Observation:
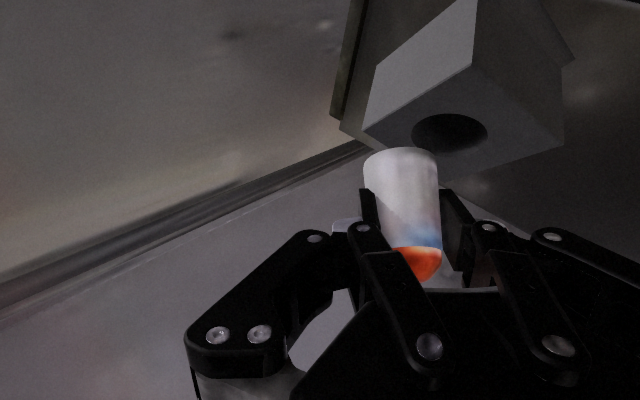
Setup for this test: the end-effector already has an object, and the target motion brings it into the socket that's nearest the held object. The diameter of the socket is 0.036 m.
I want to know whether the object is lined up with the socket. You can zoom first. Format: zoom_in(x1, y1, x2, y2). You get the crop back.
zoom_in(270, 50, 510, 290)
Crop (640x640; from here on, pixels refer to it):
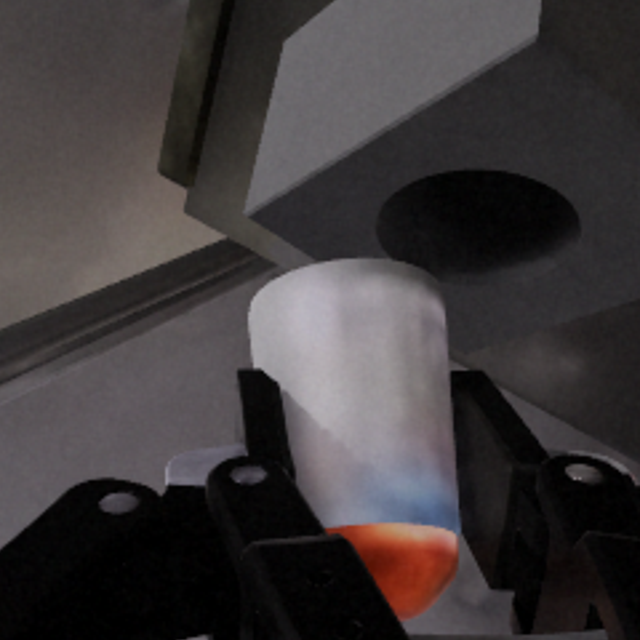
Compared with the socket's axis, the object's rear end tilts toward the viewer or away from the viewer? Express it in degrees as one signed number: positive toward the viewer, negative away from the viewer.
-5
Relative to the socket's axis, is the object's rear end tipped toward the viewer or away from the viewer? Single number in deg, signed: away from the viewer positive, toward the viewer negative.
5
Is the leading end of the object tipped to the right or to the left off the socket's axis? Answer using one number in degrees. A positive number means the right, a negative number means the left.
-13
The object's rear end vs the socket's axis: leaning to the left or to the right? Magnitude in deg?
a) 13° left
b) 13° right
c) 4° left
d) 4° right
b
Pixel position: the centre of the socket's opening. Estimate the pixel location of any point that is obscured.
(474, 232)
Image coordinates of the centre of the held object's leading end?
(343, 302)
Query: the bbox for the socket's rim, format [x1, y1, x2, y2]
[375, 169, 580, 286]
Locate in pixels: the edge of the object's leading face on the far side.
(340, 341)
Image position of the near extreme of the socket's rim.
(489, 169)
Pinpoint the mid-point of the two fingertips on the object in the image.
(348, 417)
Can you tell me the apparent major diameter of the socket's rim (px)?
205 px
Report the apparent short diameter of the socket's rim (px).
117 px
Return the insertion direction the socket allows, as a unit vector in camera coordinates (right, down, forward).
[0.24, -0.89, 0.39]
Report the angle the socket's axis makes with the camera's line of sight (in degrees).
54°
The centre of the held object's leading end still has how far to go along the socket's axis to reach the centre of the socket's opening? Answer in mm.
18 mm
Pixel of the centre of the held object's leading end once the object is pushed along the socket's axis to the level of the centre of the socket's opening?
(357, 223)
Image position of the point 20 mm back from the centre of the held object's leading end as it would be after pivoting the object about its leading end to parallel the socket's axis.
(326, 398)
